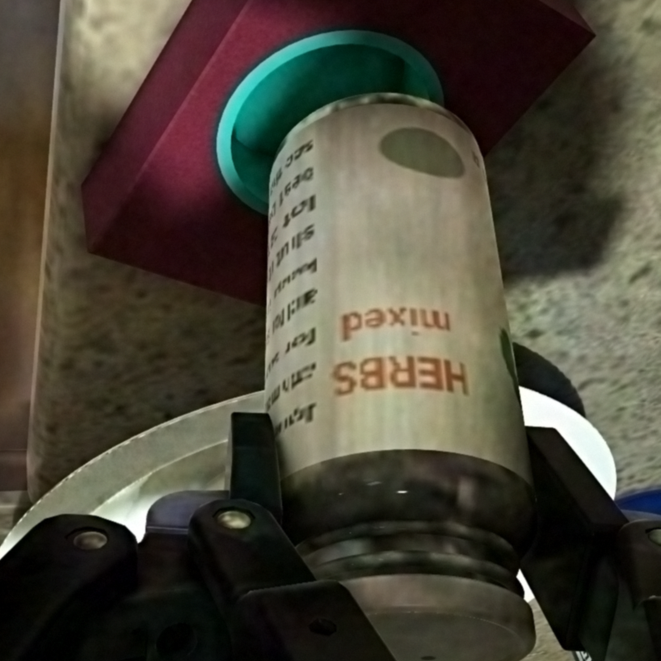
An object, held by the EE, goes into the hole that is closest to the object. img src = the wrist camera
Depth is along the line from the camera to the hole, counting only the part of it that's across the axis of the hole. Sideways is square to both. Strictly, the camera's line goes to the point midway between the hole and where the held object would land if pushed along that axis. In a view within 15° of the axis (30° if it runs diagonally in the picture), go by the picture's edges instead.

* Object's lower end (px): [374, 165]
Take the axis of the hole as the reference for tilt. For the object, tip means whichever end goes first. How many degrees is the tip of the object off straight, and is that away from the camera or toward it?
1.5°, toward the camera
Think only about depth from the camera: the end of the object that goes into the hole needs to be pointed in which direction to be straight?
Away from the camera
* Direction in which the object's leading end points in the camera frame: [0.03, -0.82, 0.57]
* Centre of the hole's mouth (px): [331, 135]
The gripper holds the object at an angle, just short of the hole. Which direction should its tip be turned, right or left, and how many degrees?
Left, 13.3 degrees
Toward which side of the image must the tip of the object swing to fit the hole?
Left
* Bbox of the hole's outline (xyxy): [230, 44, 429, 212]
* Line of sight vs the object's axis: 45.3°
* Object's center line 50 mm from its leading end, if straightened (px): [445, 334]
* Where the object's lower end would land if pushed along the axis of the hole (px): [359, 128]
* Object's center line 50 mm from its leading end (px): [386, 355]
